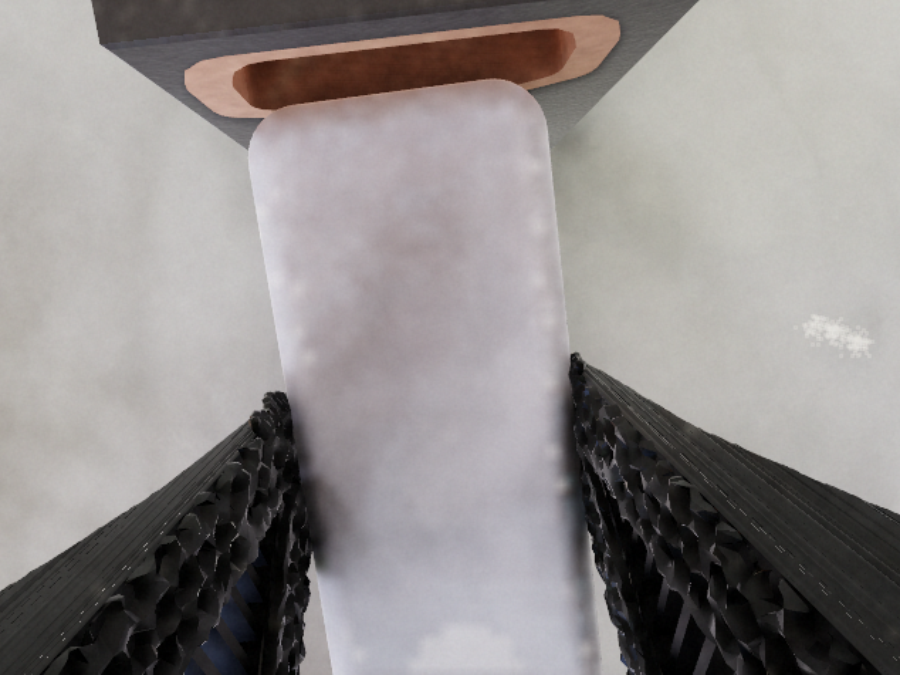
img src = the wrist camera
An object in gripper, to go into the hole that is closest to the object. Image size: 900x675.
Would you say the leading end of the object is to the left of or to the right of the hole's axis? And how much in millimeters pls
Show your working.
Leading end at (392, 98), hole at (407, 76)
Gap along the axis ≈ 0.9 mm
Pushed straight in, it lands at (391, 92)
Its miss has a component of 17.4 px to the left
Scale that way ≈ 6.1 px/mm
Offset = 17.4 / 6.1 = 2.9 mm
So: 2.9 mm left
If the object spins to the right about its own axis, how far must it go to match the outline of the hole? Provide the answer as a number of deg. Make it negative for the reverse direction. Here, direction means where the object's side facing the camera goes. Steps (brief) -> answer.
Across its leading end, its midline runs from (271, 114) to (514, 81)
Matched to the hole, that would run from (269, 112) to (513, 84)
So it's rolled about 3° to the left
So: +3
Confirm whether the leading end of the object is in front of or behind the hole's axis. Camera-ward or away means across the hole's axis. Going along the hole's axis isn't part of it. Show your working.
Leading end at (392, 98), hole at (407, 76)
Gap along the axis ≈ 0.9 mm
Pushed straight in, it lands at (391, 92)
Its miss has a component of 14.4 px away from the viewer
Scale that way ≈ 2.22 px/mm
Offset = 14.4 / 2.22 = 6.5 mm
So: behind
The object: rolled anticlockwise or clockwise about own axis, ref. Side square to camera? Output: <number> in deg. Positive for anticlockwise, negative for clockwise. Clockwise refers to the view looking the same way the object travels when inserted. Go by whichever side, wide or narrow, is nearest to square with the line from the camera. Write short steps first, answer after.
Across its leading end, its midline runs from (271, 114) to (514, 81)
Square to the camera, that would run from (269, 111) to (513, 84)
So it's rolled about 4° anticlockwise
So: +4
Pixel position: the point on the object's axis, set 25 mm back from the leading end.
(412, 245)
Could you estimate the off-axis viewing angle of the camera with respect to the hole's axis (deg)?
70
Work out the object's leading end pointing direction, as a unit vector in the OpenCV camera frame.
[-0.13, -0.99, -0.12]
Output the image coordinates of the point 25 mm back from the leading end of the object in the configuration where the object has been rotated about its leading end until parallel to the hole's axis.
(412, 245)
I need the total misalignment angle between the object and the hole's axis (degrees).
0
